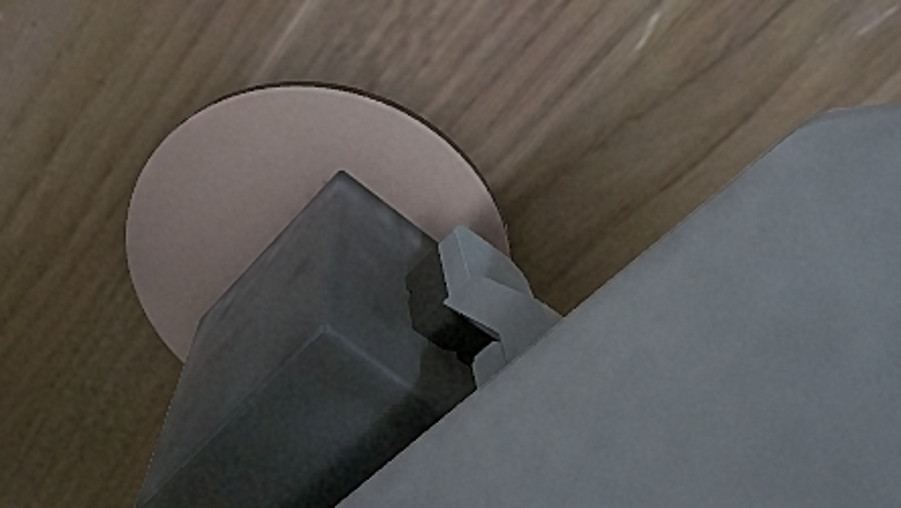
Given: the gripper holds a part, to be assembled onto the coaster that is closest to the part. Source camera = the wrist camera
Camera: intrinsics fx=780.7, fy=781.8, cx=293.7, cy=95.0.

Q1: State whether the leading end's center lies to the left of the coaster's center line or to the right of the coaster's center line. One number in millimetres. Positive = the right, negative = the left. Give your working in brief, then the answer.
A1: Leading end at x=361, y=315, coaster at x=309, y=271
Gap along the axis ≈ 16.1 mm
Pushed straight on, it lands at x=368, y=276
Its miss has a component of 58.0 px to the right
Scale that way ≈ 4.05 px/mm
Offset = 58.0 / 4.05 = 14.3 mm
Answer: 14.3
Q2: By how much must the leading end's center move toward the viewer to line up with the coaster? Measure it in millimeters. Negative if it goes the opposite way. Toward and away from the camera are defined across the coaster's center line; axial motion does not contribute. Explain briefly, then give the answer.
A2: Leading end at x=361, y=315, coaster at x=309, y=271
Gap along the axis ≈ 16.1 mm
Pushed straight on, it lands at x=368, y=276
Its miss has a component of 10.7 px toward the viewer
Scale that way ≈ 3.39 px/mm
Offset = 10.7 / 3.39 = 3.2 mm
Answer: -3.2
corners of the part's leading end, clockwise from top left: x=341, y=165, x=533, y=312, x=378, y=445, x=198, y=318
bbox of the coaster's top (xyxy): [125, 87, 513, 426]
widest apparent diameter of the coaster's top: 397 px
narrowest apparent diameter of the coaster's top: 331 px
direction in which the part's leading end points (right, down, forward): [0.10, -0.36, 0.93]
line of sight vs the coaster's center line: 35 degrees
